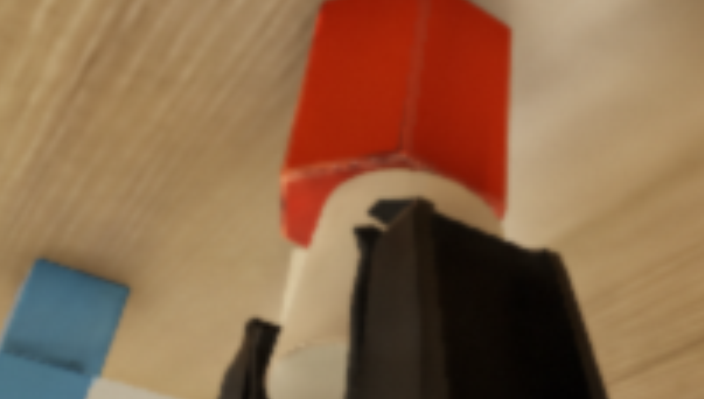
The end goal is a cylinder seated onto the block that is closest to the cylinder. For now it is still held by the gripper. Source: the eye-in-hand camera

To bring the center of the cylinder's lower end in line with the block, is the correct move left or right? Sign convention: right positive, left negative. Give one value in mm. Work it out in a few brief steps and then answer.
Leading end at [413, 234], block at [387, 225]
Gap along the axis ≈ 5.8 mm
Pushed straight on, it lands at [416, 201]
Its miss has a component of 26.2 px right
Scale that way ≈ 6.07 px/mm
Offset = 26.2 / 6.07 = 4.3 mm
So: -4.3
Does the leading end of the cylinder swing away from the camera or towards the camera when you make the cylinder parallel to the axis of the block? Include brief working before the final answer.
Leading end at [413, 234]
10 mm back along its center line: [401, 288]
If it were straight, that would be at [406, 296]
The difference has a component of 5.9 px towards the camera
At about 2.95 px/mm, that's 5.9 / 2.95 = 2.0 mm
Its tail end leans asin(2.0 / 10) = 12° that way, so its leading end points away from the camera
So: Towards
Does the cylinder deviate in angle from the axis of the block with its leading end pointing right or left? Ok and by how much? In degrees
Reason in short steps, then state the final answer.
Leading end at [413, 234]
10 mm back along its center line: [401, 288]
If it were straight, that would be at [406, 296]
The difference has a component of 6.4 px left
At about 6.79 px/mm, that's 6.4 / 6.79 = 0.9 mm
Its tail end leans asin(0.9 / 10) = 5° that way, so its leading end points right
So: Right, 5 degrees
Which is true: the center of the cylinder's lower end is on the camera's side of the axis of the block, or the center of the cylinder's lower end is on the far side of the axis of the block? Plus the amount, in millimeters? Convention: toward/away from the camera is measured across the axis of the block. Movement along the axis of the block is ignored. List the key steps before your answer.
Leading end at [413, 234], block at [387, 225]
Gap along the axis ≈ 5.8 mm
Pushed straight on, it lands at [416, 201]
Its miss has a component of 27.5 px towards the camera
Scale that way ≈ 3.03 px/mm
Offset = 27.5 / 3.03 = 9.1 mm
So: Camera's side, 9.1 mm
